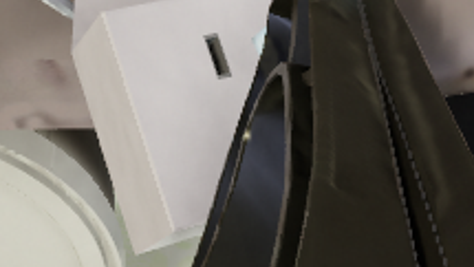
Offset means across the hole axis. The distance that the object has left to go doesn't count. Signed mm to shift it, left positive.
5.5 mm
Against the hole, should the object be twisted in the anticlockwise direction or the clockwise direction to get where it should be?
clockwise
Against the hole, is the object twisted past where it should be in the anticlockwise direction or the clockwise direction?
anticlockwise
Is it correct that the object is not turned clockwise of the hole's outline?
Yes
